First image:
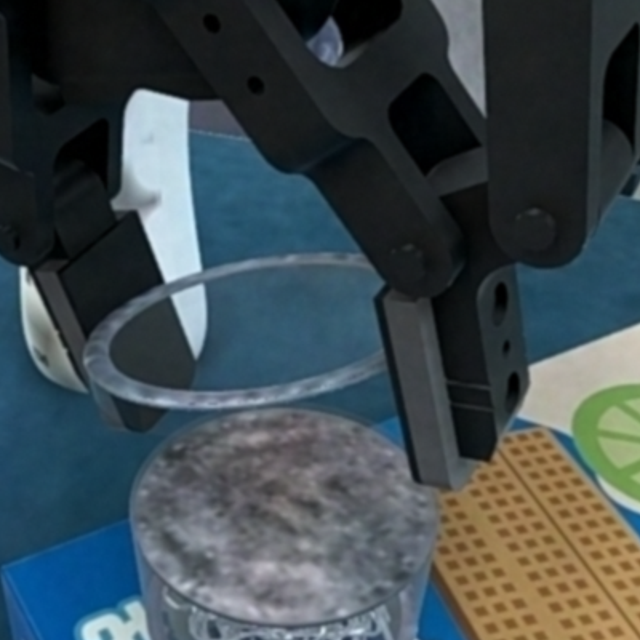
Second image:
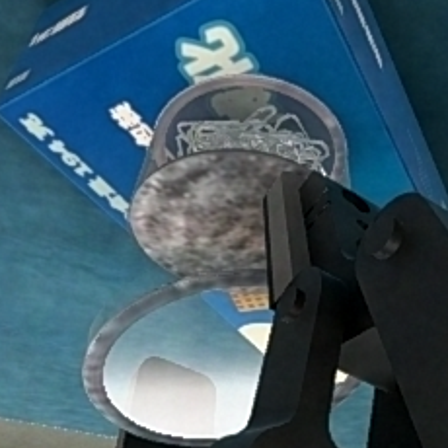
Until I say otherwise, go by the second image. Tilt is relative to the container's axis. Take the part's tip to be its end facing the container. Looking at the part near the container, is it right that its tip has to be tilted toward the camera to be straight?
Yes
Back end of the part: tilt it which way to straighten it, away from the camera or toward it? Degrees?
Away from the camera, 11°
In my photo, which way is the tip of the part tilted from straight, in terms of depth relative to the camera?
Away from the camera
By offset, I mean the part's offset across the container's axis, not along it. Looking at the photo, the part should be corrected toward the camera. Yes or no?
No
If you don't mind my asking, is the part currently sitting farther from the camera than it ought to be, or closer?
closer
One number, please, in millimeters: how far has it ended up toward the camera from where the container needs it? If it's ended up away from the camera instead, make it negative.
+4 mm
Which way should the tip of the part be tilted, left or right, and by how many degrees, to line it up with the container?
Right, 11 degrees
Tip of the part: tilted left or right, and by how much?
Left by 11°
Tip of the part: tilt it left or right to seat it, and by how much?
Right by 11°
